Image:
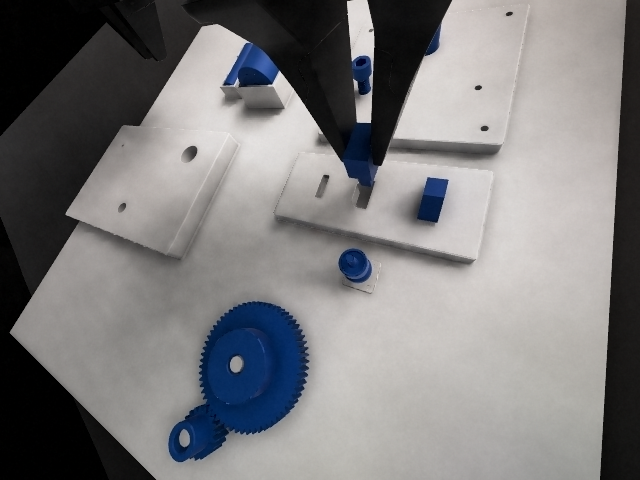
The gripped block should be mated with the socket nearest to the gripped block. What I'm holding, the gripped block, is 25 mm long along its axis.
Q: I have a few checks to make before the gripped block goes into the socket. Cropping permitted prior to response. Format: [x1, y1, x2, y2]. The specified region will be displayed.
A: [310, 130, 430, 250]
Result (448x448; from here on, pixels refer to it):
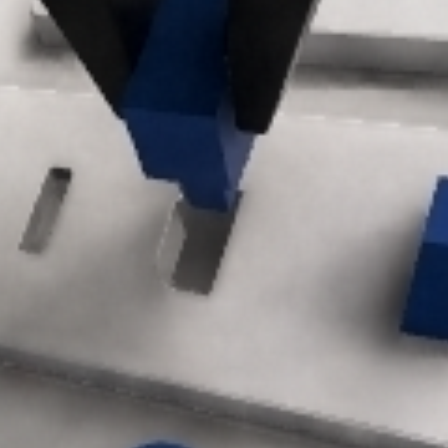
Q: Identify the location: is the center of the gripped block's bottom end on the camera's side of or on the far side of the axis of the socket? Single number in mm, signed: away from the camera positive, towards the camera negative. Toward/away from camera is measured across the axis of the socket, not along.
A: +5.9
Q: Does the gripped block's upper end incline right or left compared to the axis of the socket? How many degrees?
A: 1° left
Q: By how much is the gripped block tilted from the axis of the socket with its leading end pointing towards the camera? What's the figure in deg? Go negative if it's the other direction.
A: 0
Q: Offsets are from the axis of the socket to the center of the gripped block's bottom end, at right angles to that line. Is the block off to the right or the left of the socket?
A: It's off to the right.
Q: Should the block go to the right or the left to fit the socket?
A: It should go to the left.
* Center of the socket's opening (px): (196, 237)
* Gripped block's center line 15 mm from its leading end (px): (204, 95)
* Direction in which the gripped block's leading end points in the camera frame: [0.32, 0.33, 0.89]
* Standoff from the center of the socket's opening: 9.5 mm
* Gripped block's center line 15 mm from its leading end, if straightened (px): (206, 95)
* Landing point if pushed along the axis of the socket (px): (226, 195)
